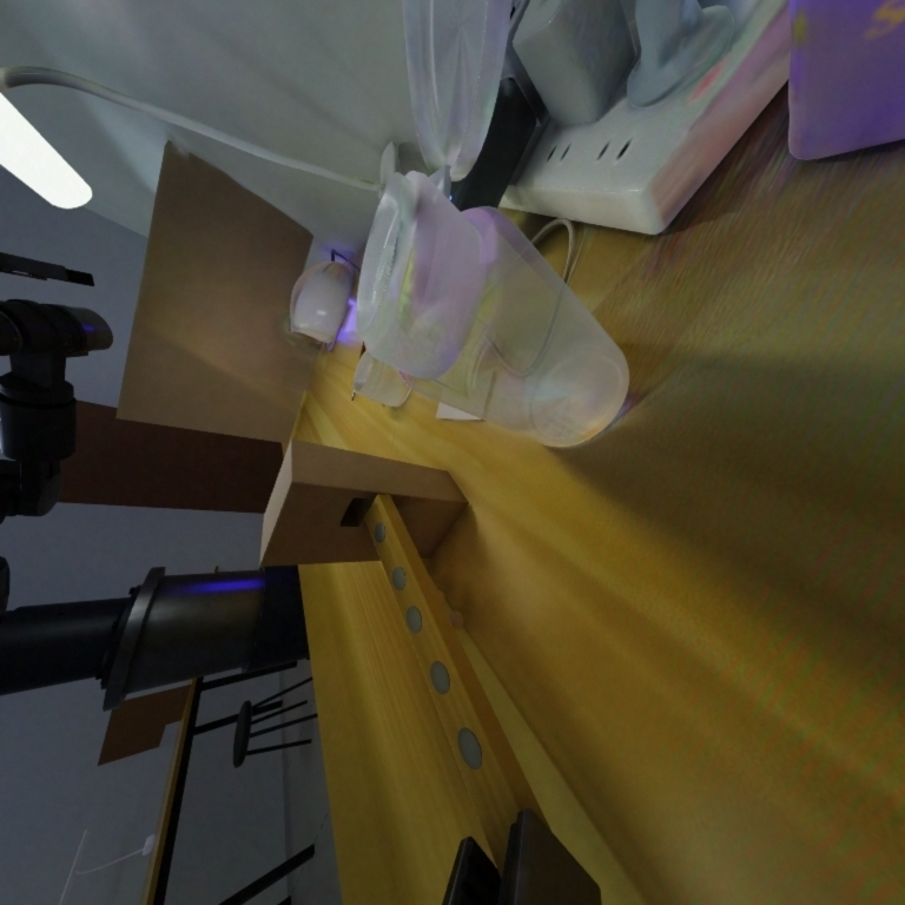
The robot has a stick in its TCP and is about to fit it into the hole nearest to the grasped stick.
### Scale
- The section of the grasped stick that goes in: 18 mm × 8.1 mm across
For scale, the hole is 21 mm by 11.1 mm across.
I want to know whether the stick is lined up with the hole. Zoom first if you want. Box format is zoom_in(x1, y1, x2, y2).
zoom_in(270, 430, 460, 620)
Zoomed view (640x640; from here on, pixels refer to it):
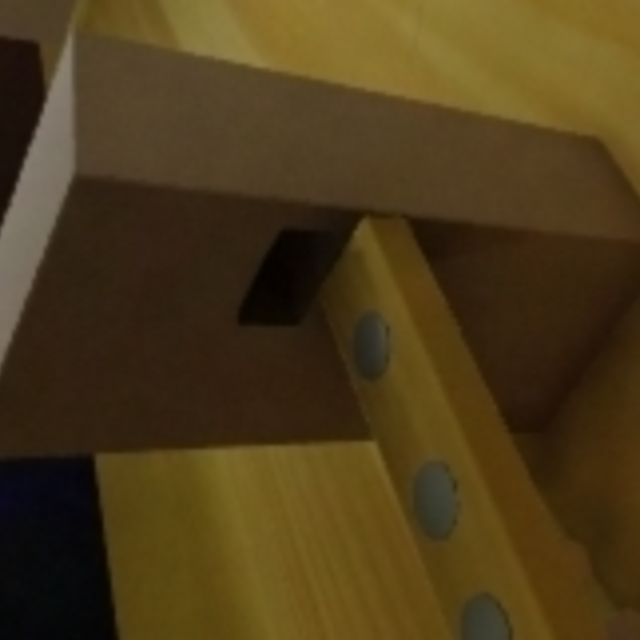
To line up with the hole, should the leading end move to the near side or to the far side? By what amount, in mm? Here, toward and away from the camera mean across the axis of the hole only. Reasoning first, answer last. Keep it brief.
Leading end at (360, 254), hole at (289, 279)
Gap along the axis ≈ 3.0 mm
Pushed straight in, it lands at (356, 241)
Its miss has a component of 15.6 px to the near side
Scale that way ≈ 4.23 px/mm
Offset = 15.6 / 4.23 = 3.7 mm
=> far side, 3.7 mm
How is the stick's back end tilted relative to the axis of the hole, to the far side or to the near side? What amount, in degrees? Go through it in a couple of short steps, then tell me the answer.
If it were straight, the stick would be seen about 47° from end-on
It's seen about 55° from end-on
Its back end leans 55 - 47 = 8° to the far side, so its leading end points to the near side
=> far side, 8°
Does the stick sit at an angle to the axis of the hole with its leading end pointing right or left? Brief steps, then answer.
Leading end at (360, 254)
50 mm back along its center line: (486, 548)
If it were straight, that would be at (454, 541)
The difference has a component of 31.3 px right
At about 8.39 px/mm, that's 31.3 / 8.39 = 3.7 mm
Its back end leans asin(3.7 / 50) = 4° that way, so its leading end points left
=> left
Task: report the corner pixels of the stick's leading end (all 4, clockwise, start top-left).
(363, 214), (406, 215), (358, 290), (315, 292)
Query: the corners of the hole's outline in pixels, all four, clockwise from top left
(279, 227), (347, 234), (299, 326), (232, 324)
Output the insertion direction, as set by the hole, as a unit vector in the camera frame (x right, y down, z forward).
[-0.43, -0.56, 0.71]
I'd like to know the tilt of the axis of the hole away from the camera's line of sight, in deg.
47°
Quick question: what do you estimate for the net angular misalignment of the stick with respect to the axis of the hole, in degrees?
9°
